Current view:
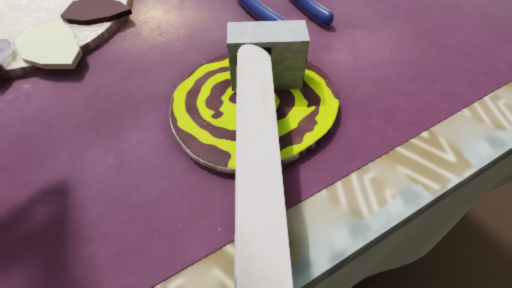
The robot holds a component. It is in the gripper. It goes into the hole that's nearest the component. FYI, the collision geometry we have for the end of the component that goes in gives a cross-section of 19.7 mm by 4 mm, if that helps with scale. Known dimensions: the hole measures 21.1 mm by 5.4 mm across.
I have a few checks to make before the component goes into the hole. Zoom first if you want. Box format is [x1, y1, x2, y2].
[200, 20, 310, 130]
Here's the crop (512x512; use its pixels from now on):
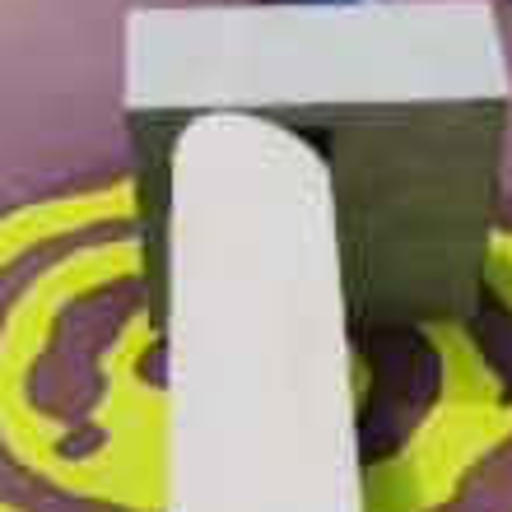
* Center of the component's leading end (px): [250, 129]
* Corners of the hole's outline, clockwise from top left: [170, 130], [335, 125], [333, 161], [173, 165]
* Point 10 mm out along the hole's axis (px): [255, 195]
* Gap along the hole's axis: 1 mm
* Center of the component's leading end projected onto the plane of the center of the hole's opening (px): [249, 124]
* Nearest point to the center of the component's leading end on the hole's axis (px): [253, 151]
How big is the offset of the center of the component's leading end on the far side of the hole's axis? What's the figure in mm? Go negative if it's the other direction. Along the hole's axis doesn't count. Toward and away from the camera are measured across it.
-3
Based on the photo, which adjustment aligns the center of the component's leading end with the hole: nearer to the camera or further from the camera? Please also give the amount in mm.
Further, 3 mm
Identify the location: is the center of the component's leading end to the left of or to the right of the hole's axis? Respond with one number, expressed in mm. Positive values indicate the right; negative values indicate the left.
0
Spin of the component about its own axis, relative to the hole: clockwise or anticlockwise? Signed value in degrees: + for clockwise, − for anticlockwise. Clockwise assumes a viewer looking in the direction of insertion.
20
